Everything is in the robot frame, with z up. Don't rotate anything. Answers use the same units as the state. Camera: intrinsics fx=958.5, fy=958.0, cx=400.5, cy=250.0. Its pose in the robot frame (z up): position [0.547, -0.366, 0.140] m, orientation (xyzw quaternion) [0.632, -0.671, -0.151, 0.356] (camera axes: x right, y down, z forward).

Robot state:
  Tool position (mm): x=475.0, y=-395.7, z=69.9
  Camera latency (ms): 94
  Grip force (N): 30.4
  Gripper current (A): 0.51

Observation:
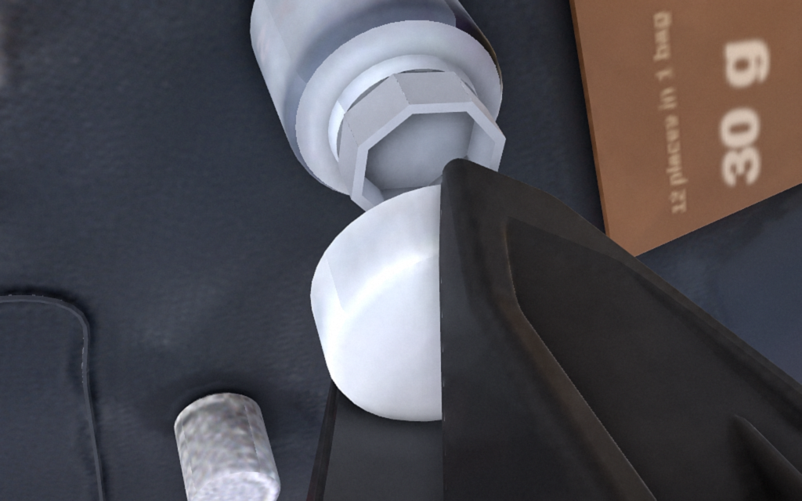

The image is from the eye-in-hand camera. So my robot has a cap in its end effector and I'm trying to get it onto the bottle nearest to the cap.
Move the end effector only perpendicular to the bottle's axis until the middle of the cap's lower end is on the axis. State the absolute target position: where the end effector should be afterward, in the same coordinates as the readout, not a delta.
x=470.7, y=-403.4, z=69.9

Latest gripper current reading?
0.51 A

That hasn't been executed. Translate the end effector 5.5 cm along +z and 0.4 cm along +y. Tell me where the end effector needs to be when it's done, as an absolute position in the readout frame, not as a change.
x=475.0, y=-391.7, z=124.9
